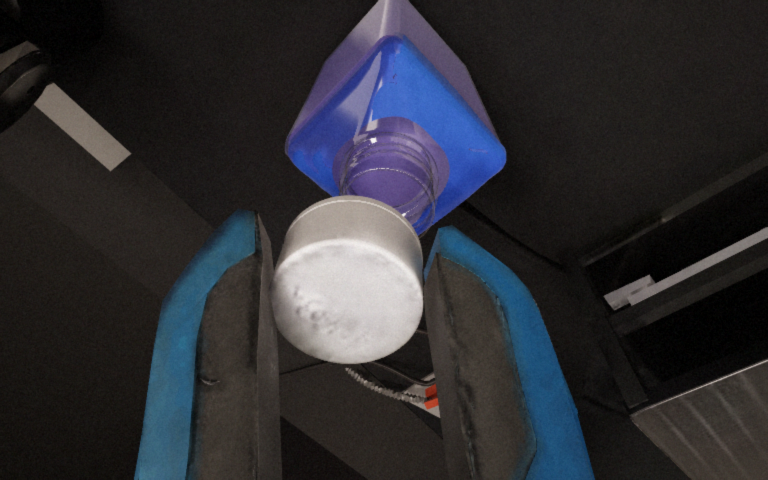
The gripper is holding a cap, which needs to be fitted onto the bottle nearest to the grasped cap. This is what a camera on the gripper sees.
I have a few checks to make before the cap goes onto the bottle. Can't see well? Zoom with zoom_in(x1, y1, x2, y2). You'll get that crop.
zoom_in(210, 100, 440, 330)
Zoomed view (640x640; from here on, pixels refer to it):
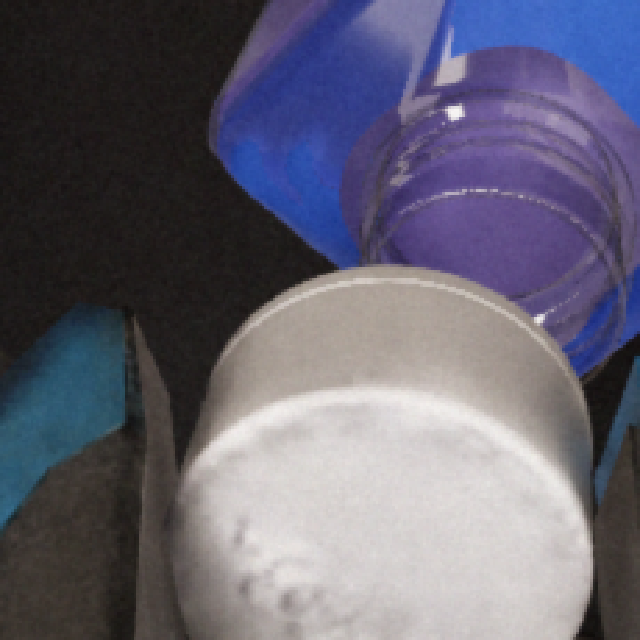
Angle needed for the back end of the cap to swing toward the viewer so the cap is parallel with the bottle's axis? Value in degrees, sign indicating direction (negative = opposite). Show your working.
Leading end at (396,441)
20 mm back along its center line: (378,557)
If it were straight, that would be at (379,573)
The difference has a component of 15.2 px toward the viewer
At about 8.01 px/mm, that's 15.2 / 8.01 = 1.9 mm
Its back end leans asin(1.9 / 20) = 5° that way, so its leading end points away from the viewer
Final answer: -5
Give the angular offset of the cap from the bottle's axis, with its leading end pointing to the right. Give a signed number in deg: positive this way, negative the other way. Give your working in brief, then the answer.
Leading end at (396,441)
20 mm back along its center line: (378,557)
If it were straight, that would be at (379,573)
The difference has a component of 1.9 px to the left
At about 10.9 px/mm, that's 1.9 / 10.9 = 0.2 mm
Its back end leans asin(0.2 / 20) = 1° that way, so its leading end points to the right
Final answer: 1
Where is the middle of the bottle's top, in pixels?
(490,308)
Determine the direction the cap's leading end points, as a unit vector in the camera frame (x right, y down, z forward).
[0.02, -0.49, 0.87]
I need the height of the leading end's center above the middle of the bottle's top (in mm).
29.0 mm
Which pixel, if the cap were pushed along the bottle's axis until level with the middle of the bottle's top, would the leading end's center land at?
(415,298)
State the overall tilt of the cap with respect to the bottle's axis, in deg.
5°
